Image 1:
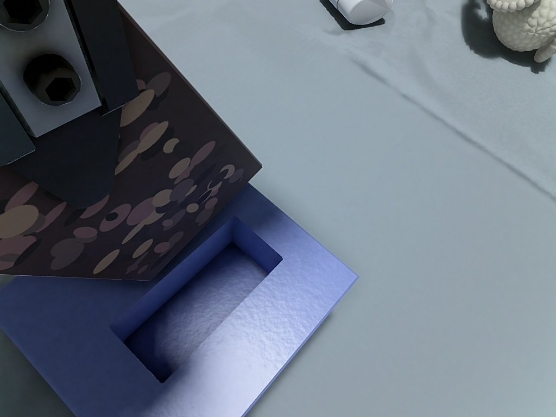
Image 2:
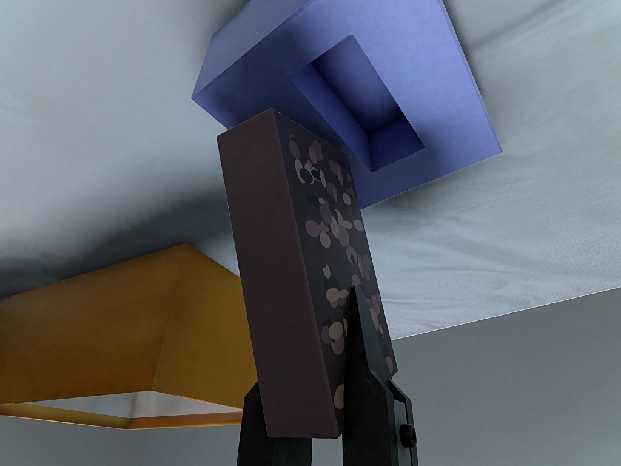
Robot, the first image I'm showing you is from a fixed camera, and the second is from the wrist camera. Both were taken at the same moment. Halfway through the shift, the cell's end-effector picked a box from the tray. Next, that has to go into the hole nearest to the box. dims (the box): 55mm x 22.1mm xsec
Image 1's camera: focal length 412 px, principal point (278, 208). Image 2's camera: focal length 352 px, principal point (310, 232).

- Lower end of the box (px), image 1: (187, 202)
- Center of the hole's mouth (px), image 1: (202, 290)
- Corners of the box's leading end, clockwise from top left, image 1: (222, 125), (264, 166), (150, 282), (114, 236)
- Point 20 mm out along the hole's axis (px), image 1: (200, 270)
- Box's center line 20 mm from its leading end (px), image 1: (158, 189)
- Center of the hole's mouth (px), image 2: (363, 116)
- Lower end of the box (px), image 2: (290, 145)
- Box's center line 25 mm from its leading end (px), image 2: (304, 211)
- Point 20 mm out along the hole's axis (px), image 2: (366, 153)
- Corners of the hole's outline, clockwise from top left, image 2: (288, 78), (351, 33), (425, 147), (371, 172)
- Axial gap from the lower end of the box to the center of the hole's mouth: 14.9 mm
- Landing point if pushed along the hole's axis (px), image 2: (292, 118)
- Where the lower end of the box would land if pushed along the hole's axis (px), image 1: (189, 221)

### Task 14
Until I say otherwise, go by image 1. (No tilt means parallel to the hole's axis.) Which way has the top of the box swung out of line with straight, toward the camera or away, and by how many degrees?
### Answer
Toward the camera, 14°

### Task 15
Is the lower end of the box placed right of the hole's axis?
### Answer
No

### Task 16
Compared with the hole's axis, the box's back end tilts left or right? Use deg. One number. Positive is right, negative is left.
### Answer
-23

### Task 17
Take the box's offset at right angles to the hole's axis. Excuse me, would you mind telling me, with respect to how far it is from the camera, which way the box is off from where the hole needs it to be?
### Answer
Too far from the camera

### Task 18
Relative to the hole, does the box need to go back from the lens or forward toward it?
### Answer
Forward toward the lens, 27.1 mm.

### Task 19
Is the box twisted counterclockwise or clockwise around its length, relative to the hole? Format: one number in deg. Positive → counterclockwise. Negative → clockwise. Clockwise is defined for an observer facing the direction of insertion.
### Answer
-5

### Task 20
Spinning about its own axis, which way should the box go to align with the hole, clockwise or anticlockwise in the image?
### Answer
It should go anticlockwise.

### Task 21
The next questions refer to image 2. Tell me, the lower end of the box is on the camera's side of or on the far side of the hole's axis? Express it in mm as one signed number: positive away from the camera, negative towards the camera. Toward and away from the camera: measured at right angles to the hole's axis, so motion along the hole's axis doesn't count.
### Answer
0.4
